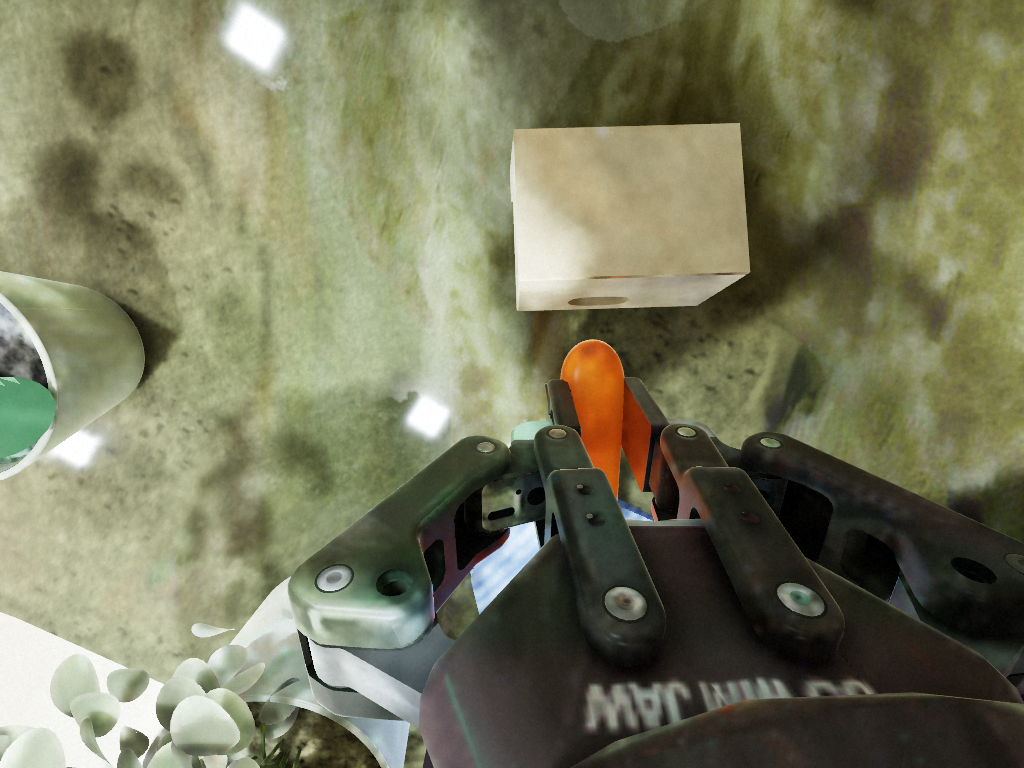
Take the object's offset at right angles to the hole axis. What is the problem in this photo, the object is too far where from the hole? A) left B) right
A
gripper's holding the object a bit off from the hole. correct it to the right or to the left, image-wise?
to the right
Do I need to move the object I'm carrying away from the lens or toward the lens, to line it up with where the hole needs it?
I need to move it away from the lens.
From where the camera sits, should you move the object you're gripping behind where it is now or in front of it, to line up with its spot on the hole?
Behind
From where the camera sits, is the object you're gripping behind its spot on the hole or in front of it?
In front
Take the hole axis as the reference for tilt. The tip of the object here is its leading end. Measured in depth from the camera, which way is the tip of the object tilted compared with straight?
Toward the camera
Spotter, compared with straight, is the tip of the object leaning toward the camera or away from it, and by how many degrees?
Toward the camera, 5°
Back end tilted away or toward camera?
away
